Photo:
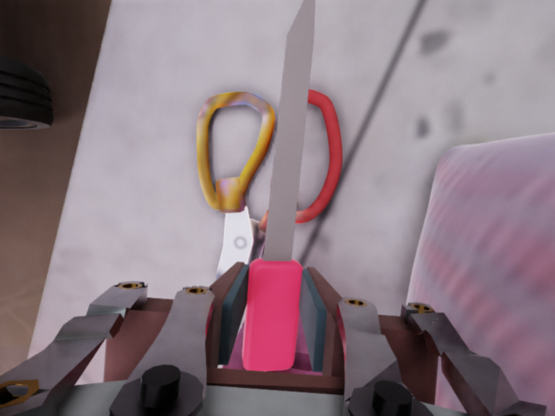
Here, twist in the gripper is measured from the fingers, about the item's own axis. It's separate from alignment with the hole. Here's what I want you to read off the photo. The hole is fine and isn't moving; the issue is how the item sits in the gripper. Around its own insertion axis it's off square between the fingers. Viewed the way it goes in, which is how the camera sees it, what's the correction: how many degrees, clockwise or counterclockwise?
13 degrees clockwise

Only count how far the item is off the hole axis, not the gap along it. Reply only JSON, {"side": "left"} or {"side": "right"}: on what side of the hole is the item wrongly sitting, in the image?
{"side": "left"}

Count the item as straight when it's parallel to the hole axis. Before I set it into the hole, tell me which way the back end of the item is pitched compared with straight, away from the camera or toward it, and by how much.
Away from the camera by 2°

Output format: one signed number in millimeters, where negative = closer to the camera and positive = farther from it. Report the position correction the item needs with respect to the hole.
9

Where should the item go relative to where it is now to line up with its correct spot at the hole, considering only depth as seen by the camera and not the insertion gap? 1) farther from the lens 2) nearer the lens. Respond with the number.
1

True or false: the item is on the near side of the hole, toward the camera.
True

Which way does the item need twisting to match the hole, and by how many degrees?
Clockwise, 21°

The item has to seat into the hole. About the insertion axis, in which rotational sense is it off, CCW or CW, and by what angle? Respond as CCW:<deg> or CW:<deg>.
CCW:21

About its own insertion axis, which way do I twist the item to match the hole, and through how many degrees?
Clockwise, through 21 degrees.
